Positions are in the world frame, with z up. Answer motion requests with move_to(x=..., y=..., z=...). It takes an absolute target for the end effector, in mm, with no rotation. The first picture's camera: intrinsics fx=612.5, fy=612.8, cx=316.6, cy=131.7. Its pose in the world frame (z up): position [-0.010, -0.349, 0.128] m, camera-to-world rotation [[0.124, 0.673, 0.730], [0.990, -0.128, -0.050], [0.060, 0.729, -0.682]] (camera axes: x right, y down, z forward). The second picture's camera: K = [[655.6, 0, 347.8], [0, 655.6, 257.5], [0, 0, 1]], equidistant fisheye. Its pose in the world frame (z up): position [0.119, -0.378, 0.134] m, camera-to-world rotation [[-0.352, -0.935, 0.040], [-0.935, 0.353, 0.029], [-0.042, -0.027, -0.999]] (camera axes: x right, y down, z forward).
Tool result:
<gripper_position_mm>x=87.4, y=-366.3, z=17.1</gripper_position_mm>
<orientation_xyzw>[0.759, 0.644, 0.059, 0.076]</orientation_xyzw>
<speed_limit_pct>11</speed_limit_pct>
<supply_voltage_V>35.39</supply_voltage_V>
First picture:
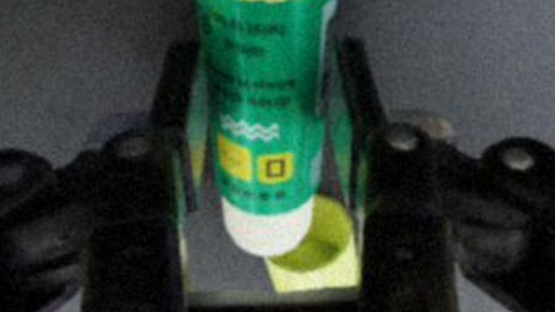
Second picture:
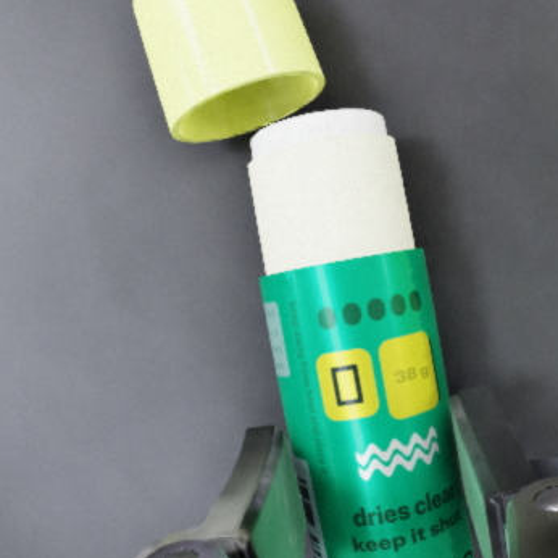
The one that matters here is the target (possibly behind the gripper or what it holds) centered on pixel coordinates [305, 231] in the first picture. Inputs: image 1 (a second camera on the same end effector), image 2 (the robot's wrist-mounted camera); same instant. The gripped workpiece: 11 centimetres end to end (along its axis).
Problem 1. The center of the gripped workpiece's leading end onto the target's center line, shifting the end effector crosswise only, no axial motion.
move_to(x=87.5, y=-355.6, z=15.8)
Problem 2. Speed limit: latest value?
11%
